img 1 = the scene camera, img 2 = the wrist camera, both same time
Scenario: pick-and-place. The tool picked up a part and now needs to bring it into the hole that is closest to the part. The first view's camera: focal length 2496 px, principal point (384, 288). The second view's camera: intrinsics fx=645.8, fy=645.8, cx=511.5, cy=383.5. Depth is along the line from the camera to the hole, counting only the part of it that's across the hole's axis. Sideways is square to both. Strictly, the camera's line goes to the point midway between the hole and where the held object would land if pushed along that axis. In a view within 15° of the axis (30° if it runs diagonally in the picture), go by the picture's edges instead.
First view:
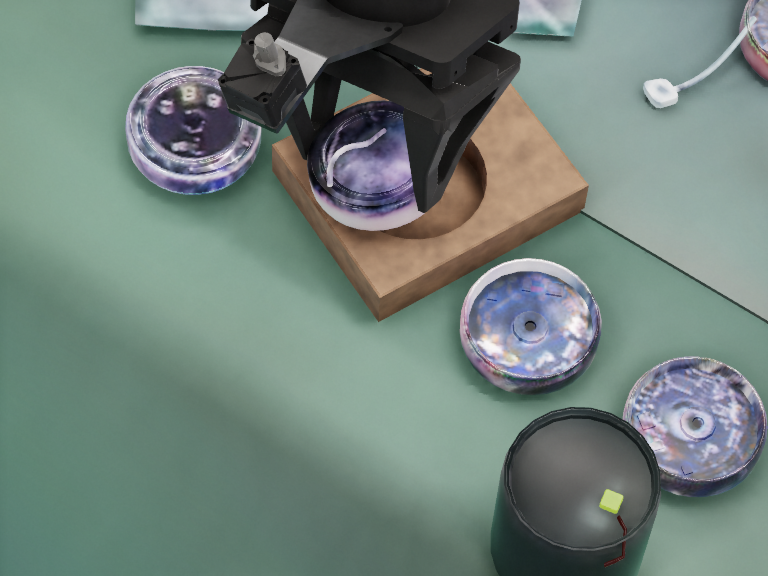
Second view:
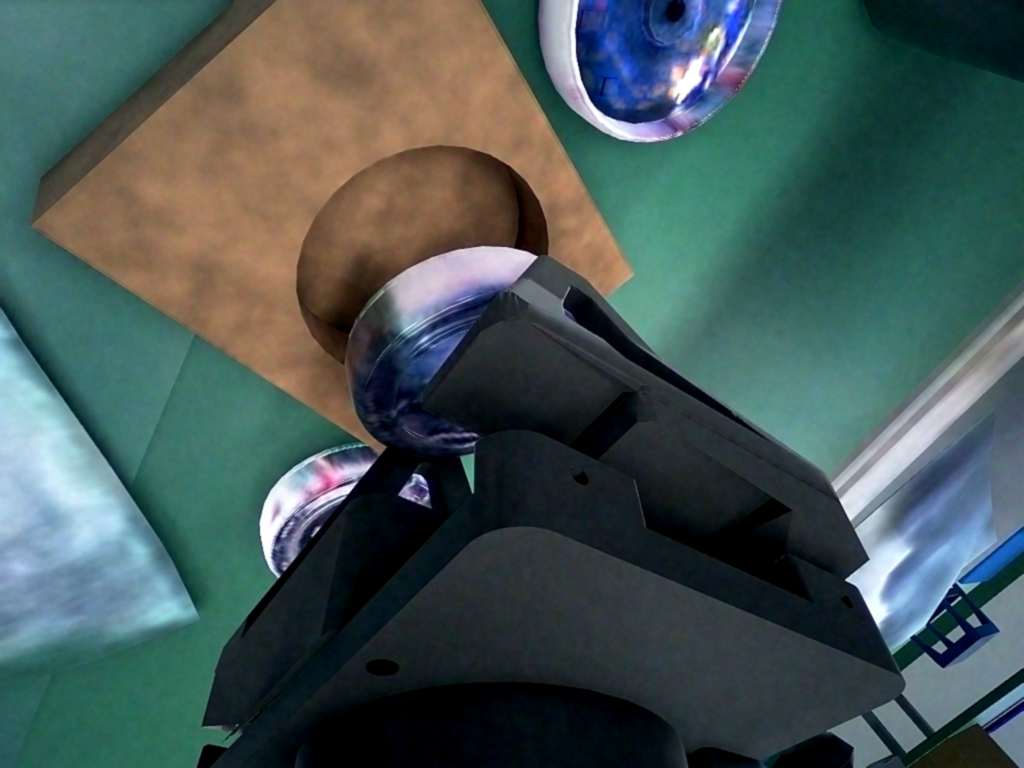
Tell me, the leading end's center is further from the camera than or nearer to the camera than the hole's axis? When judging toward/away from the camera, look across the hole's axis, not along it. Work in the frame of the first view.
nearer
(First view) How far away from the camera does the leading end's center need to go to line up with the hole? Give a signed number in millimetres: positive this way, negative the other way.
+5.9
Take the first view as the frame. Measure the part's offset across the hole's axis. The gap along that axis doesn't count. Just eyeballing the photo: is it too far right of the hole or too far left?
It's too far left.
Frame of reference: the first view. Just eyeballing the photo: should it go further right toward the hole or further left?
It should go further right.
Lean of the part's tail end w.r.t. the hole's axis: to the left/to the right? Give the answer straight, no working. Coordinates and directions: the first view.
left
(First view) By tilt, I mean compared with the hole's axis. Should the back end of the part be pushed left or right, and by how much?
Right, 10°
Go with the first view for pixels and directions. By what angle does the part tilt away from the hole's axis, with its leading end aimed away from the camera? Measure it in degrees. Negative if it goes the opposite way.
-5
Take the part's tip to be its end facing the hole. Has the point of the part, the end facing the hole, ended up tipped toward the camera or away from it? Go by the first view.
Toward the camera
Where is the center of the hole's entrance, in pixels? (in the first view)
(414, 176)
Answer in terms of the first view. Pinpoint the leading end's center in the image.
(380, 175)
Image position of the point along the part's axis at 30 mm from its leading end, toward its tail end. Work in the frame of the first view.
(371, 136)
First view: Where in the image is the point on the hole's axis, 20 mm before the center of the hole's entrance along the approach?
(416, 153)
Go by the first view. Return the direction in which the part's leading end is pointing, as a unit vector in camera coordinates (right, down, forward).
[0.13, 0.55, 0.82]
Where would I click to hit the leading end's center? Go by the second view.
(464, 339)
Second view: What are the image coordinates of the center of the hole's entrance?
(431, 276)
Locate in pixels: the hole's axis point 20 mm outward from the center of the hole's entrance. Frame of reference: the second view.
(459, 318)
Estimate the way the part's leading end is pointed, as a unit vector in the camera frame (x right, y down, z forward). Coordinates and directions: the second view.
[-0.32, -0.74, 0.59]
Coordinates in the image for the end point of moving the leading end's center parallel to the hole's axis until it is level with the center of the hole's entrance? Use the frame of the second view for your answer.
(453, 322)
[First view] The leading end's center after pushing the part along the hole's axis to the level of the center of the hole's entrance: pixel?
(379, 185)
